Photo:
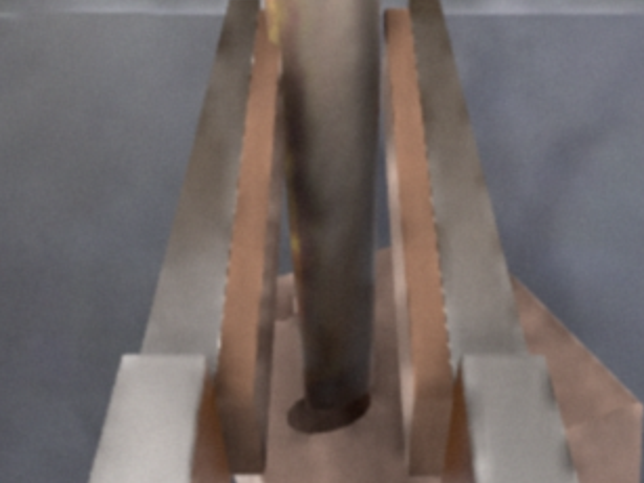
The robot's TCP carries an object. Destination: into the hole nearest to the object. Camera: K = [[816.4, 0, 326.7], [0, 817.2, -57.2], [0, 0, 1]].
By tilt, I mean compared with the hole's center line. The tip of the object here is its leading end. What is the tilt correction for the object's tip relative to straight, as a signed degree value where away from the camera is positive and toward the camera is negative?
-11°

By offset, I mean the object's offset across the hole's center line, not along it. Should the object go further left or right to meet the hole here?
left

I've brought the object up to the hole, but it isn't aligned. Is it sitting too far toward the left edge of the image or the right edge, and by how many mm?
The right edge, 2 mm

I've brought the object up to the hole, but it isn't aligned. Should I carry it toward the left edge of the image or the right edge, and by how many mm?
The left edge, 2 mm
